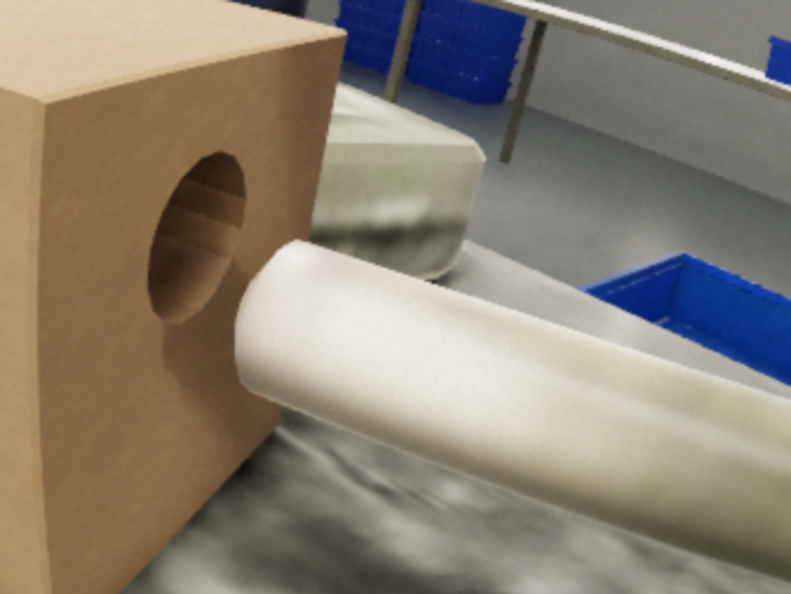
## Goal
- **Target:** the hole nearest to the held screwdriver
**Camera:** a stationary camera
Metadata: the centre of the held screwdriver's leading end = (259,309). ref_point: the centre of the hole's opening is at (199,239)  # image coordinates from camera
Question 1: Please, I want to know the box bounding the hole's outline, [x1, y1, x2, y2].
[146, 152, 246, 323]
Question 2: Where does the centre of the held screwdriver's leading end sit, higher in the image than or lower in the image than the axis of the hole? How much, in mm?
lower, 4.0 mm
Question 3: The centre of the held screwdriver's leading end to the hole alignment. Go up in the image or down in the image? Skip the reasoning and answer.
up
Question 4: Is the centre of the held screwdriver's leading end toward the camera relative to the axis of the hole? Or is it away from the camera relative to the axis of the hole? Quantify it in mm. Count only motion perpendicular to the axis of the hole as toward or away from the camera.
toward, 0.9 mm
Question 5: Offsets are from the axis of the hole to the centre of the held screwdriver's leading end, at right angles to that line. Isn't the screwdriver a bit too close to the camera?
Yes
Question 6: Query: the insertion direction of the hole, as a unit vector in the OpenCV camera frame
[-0.93, -0.31, 0.18]
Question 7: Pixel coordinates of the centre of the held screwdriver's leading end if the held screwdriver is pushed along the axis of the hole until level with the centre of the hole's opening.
(180,278)
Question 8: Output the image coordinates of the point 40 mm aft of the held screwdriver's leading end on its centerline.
(707,465)
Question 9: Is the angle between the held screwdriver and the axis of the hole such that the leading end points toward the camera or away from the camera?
away
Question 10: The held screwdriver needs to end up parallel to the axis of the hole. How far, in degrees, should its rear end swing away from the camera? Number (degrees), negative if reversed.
+4
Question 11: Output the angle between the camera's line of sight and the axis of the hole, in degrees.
63°
